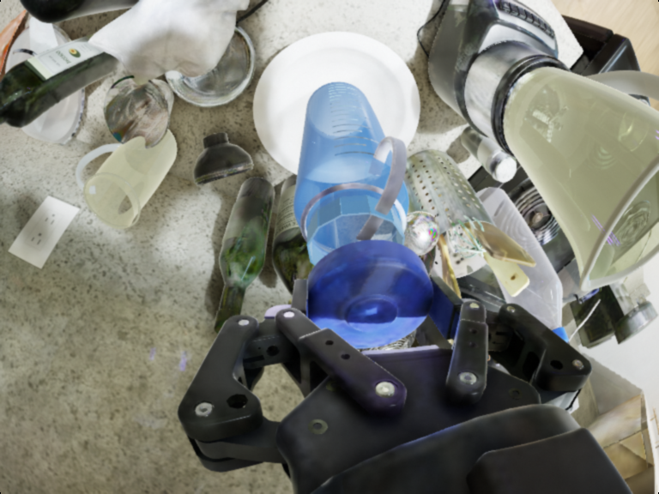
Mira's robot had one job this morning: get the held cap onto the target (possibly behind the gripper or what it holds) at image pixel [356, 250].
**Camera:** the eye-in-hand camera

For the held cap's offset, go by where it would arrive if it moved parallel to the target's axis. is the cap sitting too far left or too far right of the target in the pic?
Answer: too far right

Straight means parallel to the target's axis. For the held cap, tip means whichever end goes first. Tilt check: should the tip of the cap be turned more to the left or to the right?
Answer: right

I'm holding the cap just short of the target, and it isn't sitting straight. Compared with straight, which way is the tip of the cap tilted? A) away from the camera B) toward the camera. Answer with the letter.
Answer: A

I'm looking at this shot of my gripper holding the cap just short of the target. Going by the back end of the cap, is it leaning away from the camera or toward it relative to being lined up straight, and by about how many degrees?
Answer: Toward the camera, 14°

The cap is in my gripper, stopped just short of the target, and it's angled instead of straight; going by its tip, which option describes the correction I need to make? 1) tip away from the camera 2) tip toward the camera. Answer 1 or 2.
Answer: 2
